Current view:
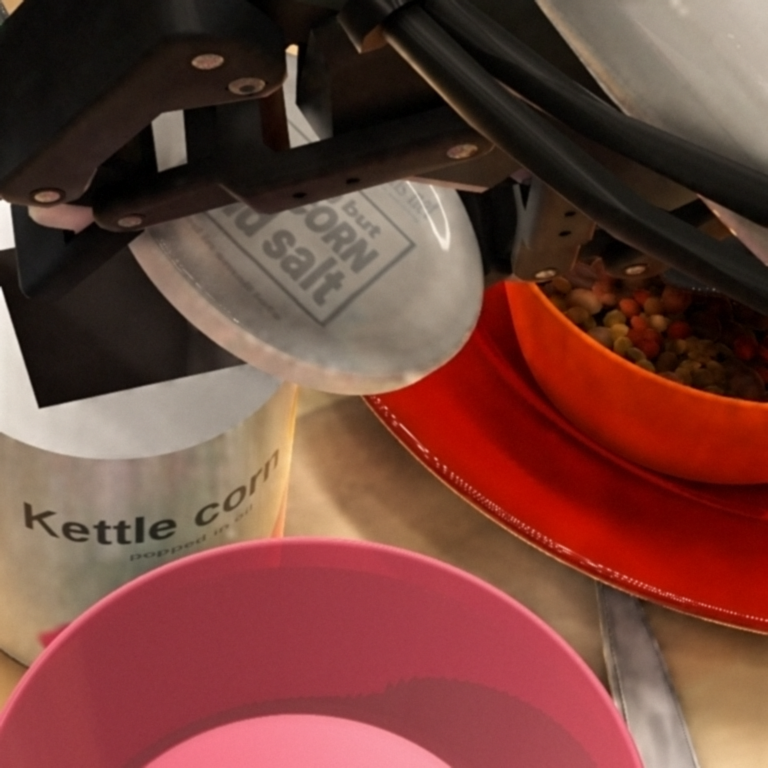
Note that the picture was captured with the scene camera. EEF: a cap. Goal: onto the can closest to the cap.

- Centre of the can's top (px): (116, 306)
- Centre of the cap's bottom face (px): (290, 223)
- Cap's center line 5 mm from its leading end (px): (303, 207)
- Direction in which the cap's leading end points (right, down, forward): [-0.52, 0.55, 0.65]
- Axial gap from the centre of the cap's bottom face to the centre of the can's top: 24.4 mm
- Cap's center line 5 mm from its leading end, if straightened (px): (291, 204)
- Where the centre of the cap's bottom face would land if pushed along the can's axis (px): (284, 309)
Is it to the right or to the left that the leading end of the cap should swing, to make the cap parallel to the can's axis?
Right
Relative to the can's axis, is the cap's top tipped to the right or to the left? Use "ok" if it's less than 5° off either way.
Right
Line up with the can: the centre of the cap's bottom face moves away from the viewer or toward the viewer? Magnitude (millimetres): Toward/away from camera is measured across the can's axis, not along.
0.2 mm toward
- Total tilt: 27°
